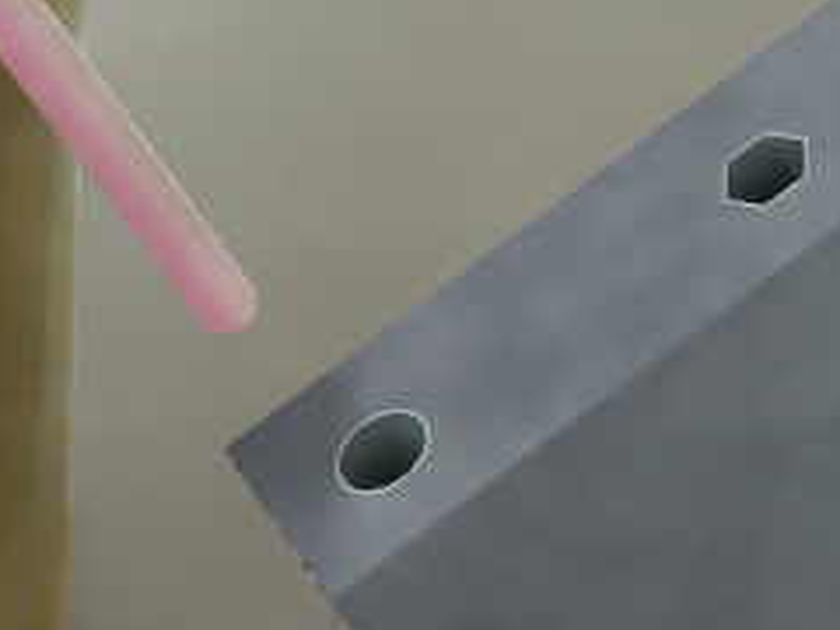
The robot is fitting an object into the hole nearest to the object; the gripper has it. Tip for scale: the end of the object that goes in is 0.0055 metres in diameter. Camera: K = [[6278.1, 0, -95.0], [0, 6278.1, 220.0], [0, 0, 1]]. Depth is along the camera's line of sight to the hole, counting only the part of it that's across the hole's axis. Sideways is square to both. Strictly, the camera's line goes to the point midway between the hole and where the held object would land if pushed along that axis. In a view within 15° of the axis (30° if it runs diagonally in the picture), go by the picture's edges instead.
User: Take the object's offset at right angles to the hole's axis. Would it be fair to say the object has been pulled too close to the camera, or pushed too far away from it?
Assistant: pulled
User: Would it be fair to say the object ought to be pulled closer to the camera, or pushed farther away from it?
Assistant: pushed
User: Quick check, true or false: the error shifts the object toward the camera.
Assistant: True
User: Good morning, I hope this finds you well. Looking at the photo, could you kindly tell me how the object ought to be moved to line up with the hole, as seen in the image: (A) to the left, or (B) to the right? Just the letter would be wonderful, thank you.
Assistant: B
